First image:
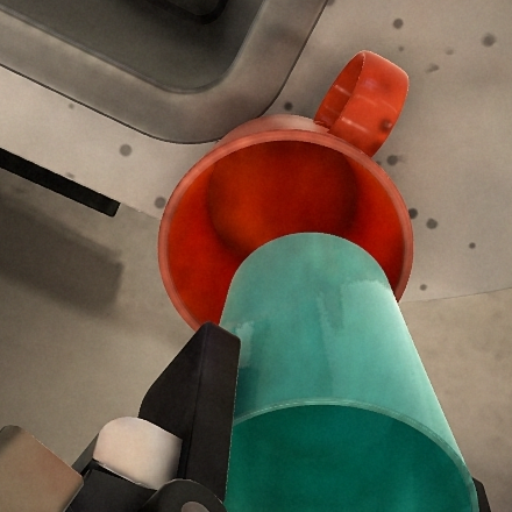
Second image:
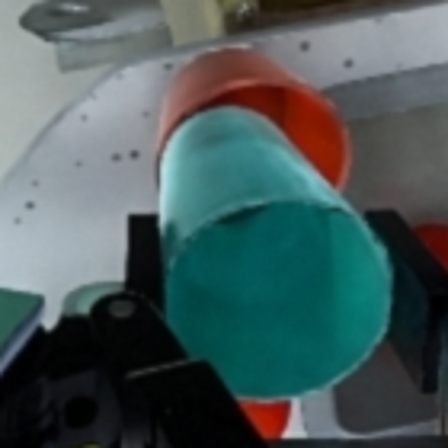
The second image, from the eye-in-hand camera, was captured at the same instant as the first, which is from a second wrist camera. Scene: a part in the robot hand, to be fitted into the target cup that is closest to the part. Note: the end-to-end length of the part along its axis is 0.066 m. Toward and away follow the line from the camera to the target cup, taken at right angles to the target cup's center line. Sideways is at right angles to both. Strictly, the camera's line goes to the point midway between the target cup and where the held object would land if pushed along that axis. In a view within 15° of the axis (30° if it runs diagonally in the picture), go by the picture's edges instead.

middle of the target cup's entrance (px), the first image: [285, 255]
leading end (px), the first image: [309, 302]
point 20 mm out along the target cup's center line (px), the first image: [287, 293]
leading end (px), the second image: [225, 165]
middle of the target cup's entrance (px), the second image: [254, 168]
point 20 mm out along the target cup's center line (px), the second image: [271, 205]
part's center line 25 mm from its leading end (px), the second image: [240, 207]
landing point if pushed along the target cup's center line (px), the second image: [222, 157]
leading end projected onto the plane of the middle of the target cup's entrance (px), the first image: [307, 292]
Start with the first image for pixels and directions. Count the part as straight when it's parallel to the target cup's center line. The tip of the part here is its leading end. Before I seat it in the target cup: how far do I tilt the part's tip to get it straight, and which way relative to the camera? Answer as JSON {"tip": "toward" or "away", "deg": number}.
{"tip": "away", "deg": 5}
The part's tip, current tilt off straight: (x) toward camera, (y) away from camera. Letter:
x
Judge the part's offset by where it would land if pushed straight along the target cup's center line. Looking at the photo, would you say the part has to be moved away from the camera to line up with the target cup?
No
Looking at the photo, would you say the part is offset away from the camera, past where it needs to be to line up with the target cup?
Yes
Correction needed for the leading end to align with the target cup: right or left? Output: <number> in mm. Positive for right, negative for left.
-4
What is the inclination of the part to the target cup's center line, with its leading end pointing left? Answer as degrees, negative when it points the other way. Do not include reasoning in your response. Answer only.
-2
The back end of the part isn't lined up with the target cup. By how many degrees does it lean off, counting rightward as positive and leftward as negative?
-2°
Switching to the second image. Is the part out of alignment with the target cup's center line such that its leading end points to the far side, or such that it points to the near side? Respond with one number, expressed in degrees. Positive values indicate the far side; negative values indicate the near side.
5
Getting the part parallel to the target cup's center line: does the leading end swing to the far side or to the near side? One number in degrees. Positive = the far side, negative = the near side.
-5
